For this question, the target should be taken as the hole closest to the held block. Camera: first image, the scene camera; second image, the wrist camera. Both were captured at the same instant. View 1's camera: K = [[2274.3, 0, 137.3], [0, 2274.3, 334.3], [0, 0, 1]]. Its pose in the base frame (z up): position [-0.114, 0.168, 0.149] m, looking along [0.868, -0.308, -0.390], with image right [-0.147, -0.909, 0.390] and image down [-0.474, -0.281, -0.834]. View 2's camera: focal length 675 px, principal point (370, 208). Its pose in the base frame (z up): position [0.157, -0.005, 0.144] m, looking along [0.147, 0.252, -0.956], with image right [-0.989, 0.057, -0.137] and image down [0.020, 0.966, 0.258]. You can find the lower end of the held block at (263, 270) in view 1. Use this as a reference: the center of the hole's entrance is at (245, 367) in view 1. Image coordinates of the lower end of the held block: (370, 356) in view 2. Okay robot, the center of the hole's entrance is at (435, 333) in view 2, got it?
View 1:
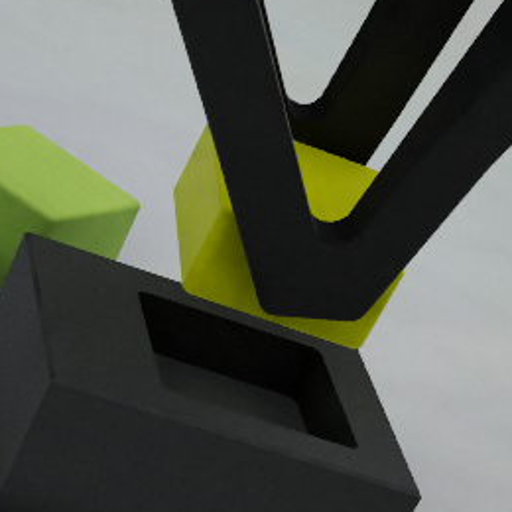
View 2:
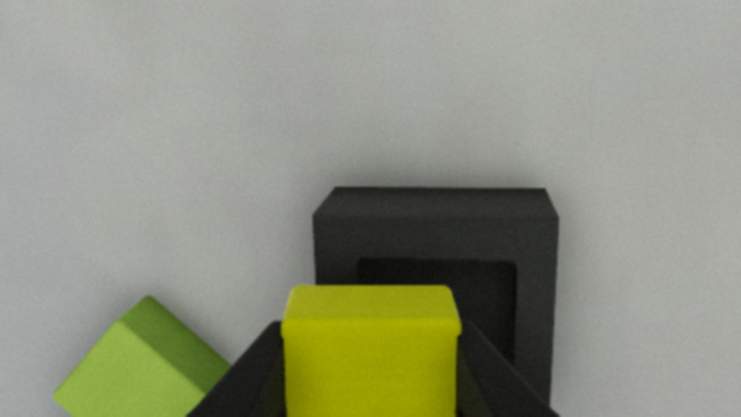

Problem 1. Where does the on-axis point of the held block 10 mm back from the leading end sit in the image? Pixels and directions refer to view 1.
(293, 216)
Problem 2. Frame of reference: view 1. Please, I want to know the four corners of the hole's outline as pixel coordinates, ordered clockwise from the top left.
(136, 289), (319, 349), (360, 451), (162, 388)
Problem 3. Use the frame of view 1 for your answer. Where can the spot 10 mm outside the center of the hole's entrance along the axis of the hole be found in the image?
(274, 309)
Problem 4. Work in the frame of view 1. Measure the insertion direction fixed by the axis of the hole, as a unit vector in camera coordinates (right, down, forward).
[-0.39, 0.83, 0.39]
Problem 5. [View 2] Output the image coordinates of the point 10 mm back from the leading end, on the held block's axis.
(370, 385)
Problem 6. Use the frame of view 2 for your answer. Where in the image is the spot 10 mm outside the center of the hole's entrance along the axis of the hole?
(433, 357)
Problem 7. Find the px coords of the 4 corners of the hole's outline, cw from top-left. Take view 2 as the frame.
(356, 257), (517, 260), (512, 407), (360, 399)
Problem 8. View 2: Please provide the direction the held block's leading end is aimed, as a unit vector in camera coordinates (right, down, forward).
[0.00, -0.27, 0.96]
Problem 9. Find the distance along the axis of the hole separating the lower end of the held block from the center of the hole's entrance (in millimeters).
11 mm
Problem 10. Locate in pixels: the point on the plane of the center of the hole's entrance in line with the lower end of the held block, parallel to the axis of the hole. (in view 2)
(378, 330)
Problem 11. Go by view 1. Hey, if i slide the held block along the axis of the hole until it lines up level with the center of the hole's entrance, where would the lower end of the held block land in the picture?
(233, 331)
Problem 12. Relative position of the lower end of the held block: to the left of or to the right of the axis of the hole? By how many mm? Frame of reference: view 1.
Left, 4 mm
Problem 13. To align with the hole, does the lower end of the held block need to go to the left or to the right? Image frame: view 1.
Right
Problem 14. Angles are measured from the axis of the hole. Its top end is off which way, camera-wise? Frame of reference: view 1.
Toward the camera.
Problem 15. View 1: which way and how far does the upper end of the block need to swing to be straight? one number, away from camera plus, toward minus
+8°
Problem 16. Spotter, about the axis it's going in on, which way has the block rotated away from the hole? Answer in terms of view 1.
Clockwise
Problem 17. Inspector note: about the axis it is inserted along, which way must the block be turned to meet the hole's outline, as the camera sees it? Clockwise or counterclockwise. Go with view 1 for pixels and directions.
counterclockwise
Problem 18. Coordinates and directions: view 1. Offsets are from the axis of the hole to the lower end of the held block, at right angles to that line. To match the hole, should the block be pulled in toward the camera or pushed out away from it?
Pulled in
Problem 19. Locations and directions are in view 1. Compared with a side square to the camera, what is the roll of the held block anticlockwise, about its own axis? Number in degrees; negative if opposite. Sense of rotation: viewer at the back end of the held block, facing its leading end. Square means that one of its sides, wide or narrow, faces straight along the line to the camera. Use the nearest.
19
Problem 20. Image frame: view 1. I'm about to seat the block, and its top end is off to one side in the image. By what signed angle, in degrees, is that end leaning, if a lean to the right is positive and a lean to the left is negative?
2°
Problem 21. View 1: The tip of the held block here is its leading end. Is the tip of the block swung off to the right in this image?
No.
